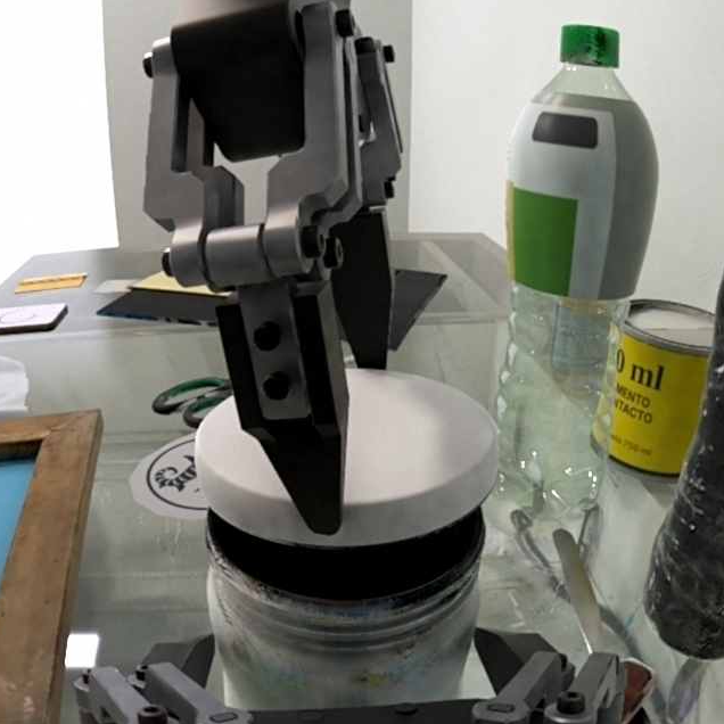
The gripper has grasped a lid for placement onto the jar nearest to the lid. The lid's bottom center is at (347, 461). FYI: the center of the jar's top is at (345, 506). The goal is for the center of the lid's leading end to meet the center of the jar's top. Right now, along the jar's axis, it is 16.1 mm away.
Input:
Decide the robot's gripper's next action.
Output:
Swing the lid's tail end 3 deg toward the camera, pivoting on its bottom. Then slide it straight on.

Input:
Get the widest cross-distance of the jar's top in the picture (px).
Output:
278 px

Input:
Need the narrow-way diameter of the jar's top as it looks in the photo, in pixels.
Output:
166 px

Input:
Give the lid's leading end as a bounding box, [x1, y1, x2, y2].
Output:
[197, 400, 496, 550]

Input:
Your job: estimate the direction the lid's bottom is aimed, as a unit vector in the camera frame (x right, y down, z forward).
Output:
[0.03, 0.90, 0.43]

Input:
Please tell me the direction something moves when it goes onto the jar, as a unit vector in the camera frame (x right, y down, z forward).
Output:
[0.00, 0.88, 0.47]

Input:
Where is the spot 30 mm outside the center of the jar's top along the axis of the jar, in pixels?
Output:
(345, 420)

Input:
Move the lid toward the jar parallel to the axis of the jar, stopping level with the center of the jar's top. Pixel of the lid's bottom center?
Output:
(346, 505)
